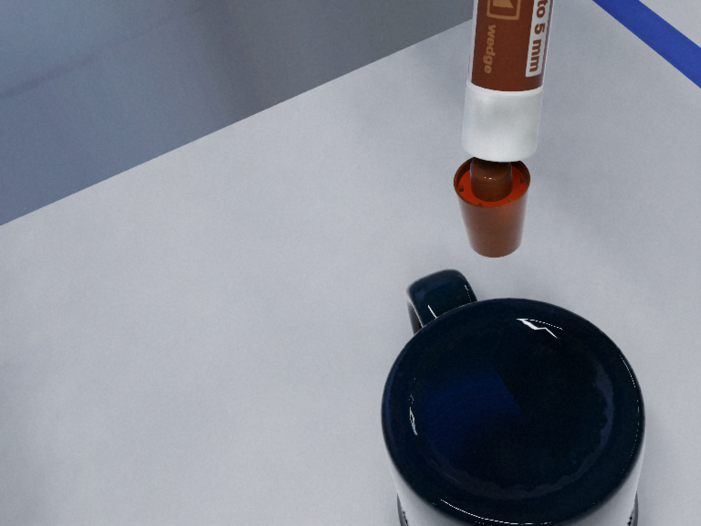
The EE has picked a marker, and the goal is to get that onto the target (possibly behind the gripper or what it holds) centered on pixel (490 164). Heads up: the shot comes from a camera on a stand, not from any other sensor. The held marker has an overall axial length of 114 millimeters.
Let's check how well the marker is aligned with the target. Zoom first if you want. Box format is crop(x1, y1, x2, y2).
crop(390, 0, 660, 270)
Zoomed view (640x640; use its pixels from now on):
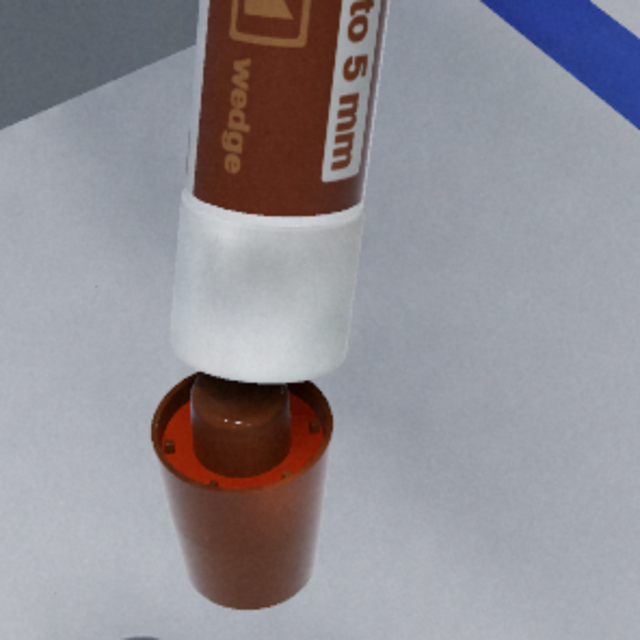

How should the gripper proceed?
Swing the marker's rear end 9° to the left and 22° toward the viewer, pivoting on its bottom. Move the marker 2.1 mm to the left and 1.5 mm toward the viewer. Then slide it straight on.
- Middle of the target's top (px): [238, 389]
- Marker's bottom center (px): [257, 349]
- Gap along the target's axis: 3.9 mm
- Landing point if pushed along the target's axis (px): [258, 377]
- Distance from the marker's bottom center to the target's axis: 2.6 mm
